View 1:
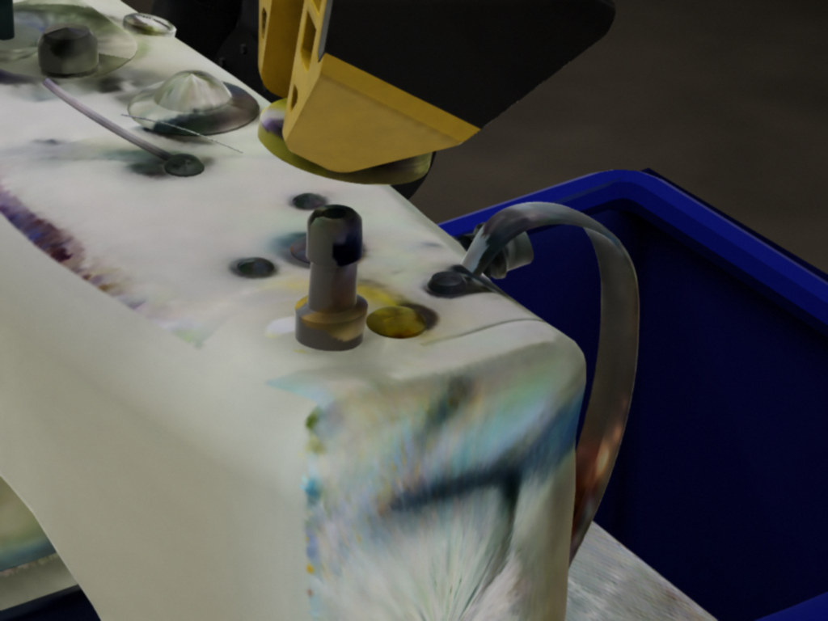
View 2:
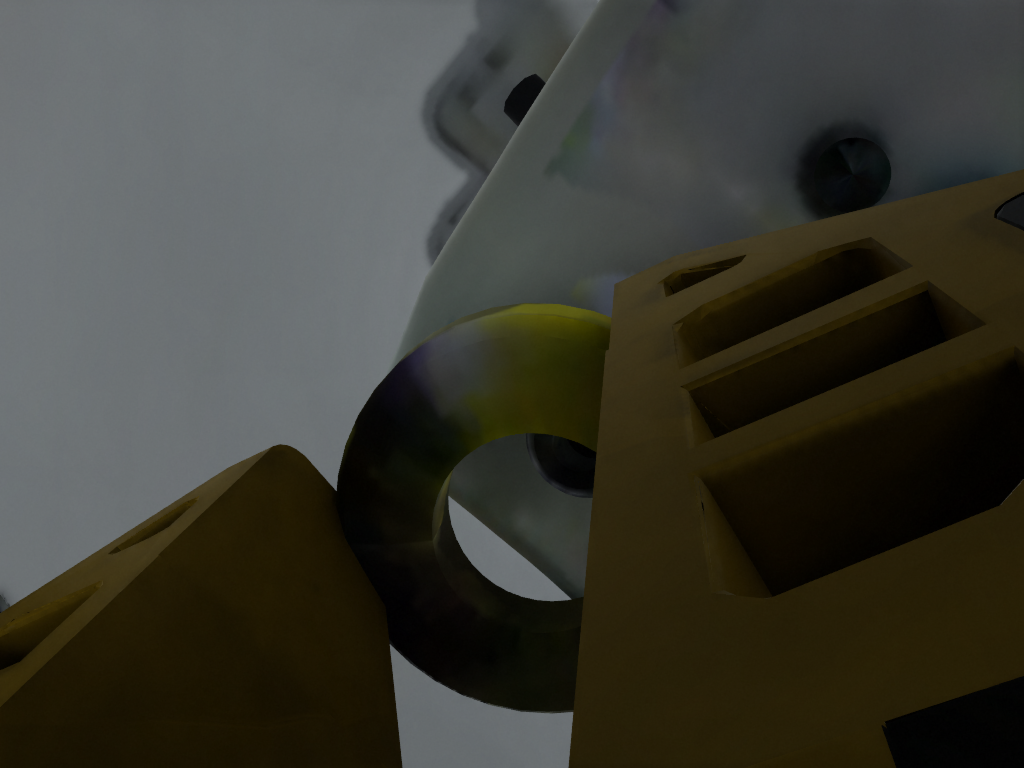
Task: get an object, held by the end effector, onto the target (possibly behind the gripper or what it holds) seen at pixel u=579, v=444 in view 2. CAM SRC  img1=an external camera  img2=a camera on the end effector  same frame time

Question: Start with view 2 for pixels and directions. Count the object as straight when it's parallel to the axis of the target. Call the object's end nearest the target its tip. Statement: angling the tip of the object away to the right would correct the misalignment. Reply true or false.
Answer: true
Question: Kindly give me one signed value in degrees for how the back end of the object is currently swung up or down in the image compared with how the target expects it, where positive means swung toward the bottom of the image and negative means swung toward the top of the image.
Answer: +9°
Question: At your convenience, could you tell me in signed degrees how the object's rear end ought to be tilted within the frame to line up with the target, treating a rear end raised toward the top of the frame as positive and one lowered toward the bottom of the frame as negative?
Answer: +9°
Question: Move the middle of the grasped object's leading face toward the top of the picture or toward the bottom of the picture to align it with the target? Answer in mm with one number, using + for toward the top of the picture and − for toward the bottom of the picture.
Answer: 2.2
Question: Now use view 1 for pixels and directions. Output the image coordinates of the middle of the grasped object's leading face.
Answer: [343, 150]
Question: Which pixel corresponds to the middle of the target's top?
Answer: [333, 213]
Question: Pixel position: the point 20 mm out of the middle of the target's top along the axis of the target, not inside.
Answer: [334, 127]
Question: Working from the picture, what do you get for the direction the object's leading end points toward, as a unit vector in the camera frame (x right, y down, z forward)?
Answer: [-0.19, 0.88, 0.43]
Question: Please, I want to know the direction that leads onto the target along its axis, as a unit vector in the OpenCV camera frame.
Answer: [-0.02, 0.88, 0.47]
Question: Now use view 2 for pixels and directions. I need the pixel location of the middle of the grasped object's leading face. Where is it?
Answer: [541, 507]
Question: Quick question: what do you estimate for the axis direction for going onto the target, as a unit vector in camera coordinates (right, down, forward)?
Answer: [0.23, -0.17, 0.96]
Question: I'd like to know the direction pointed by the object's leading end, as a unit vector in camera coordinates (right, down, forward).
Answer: [0.14, -0.32, 0.94]
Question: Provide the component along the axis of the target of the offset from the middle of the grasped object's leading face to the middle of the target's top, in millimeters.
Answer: 15.3 mm
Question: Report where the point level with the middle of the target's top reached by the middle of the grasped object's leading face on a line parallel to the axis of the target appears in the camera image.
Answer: [572, 465]
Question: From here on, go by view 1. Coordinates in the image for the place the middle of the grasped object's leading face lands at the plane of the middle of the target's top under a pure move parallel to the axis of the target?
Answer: [342, 215]
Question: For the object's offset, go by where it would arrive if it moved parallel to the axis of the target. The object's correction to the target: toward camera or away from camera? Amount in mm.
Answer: Away from camera, 1.3 mm.
